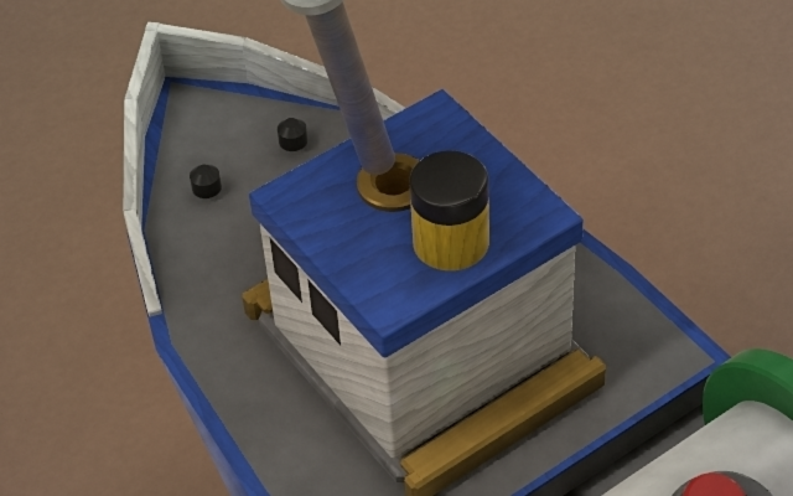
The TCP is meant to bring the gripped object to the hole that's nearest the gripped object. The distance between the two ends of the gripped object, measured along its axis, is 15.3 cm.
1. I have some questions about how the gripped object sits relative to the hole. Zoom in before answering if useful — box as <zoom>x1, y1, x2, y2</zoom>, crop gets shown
<zoom>310, 110, 490, 290</zoom>
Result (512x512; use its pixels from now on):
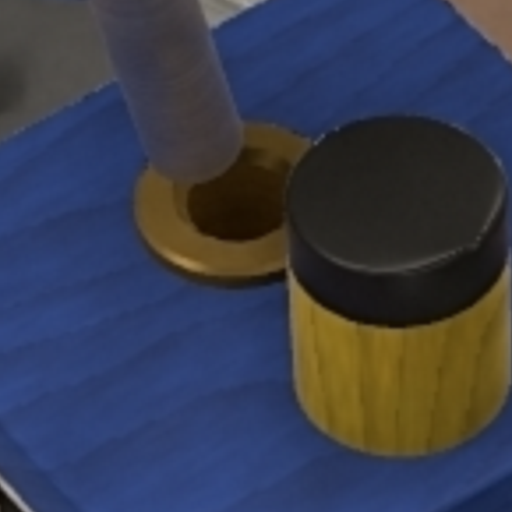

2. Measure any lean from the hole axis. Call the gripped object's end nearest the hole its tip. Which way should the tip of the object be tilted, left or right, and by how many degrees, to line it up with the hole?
Left, 8 degrees

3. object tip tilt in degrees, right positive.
8

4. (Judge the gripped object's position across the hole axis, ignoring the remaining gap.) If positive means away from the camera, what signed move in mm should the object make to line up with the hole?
-1.8 mm

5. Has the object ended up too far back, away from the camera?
Yes

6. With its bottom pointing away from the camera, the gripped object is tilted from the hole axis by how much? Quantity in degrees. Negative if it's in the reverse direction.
+14

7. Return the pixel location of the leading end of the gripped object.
(197, 151)

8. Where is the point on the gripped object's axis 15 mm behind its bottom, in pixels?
(164, 57)

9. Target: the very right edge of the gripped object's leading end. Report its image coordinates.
(243, 144)

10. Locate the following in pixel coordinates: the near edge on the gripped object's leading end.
(202, 191)

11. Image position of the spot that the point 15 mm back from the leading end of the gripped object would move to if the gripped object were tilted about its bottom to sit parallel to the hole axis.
(187, 18)

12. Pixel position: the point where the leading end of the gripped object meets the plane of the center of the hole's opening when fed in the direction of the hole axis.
(199, 180)
